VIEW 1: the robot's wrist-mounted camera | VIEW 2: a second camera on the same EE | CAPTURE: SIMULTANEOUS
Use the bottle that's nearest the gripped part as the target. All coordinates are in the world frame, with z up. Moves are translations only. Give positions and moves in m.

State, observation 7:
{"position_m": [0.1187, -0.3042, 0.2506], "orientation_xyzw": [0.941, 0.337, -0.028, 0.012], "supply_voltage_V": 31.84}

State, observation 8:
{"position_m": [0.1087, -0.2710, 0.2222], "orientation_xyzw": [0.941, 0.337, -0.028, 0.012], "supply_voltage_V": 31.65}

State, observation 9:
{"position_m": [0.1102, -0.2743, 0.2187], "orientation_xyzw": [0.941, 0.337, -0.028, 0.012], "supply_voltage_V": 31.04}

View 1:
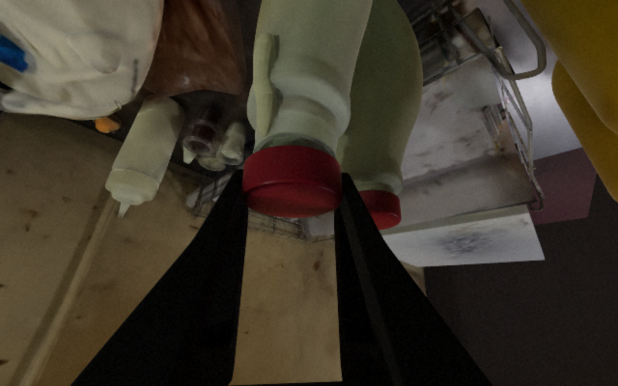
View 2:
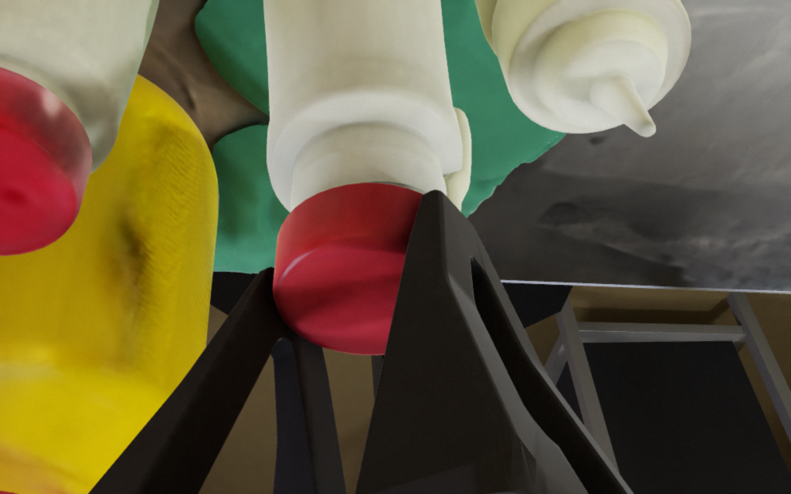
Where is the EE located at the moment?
[0.1102, -0.2743, 0.2187]

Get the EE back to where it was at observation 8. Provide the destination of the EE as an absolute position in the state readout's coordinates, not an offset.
[0.1087, -0.2710, 0.2222]

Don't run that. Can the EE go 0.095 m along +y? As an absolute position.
[0.1102, -0.1793, 0.2187]
